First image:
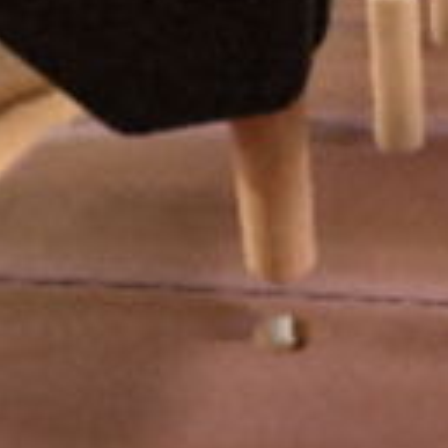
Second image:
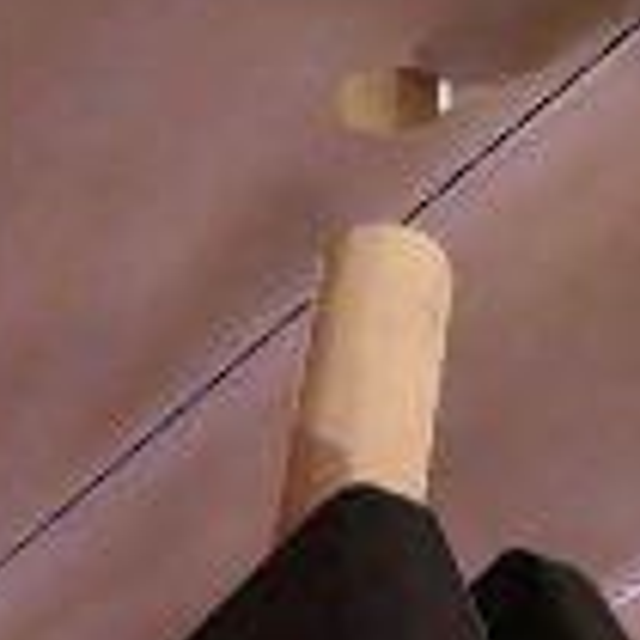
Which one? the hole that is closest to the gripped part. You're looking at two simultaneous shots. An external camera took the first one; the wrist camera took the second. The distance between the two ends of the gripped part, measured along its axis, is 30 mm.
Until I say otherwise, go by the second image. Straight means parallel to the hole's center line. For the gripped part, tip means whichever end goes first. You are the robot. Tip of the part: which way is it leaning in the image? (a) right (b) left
a
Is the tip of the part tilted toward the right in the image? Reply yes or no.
yes
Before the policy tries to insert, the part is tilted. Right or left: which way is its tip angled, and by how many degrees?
Right, 11 degrees
